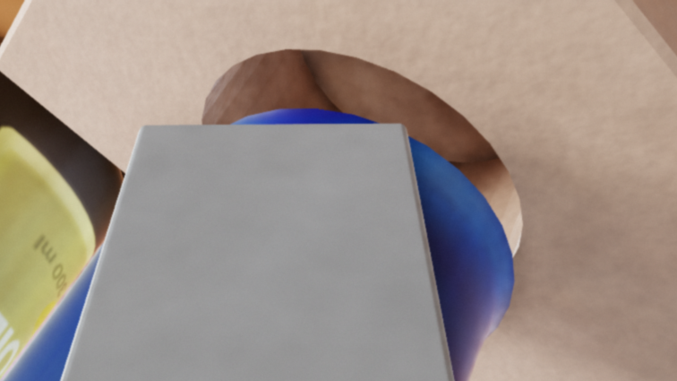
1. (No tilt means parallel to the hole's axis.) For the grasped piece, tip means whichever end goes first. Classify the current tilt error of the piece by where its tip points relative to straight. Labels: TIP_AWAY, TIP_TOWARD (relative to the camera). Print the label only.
TIP_AWAY

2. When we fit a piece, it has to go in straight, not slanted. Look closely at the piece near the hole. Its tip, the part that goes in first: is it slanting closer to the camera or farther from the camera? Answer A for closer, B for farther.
B

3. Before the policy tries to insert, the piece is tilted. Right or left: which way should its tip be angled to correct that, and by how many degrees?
Right, 2 degrees

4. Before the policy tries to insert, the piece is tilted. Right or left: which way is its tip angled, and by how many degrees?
Left, 2 degrees

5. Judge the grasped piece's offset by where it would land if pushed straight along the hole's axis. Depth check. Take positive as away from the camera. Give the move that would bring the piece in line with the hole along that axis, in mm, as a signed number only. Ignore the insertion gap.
+5.1

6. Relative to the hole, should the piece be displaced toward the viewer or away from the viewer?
Away from the viewer

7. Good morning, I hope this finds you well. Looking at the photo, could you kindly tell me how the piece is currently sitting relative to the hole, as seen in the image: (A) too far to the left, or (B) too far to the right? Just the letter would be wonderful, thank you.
B

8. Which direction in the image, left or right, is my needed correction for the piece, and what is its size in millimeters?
Left, 2.3 mm
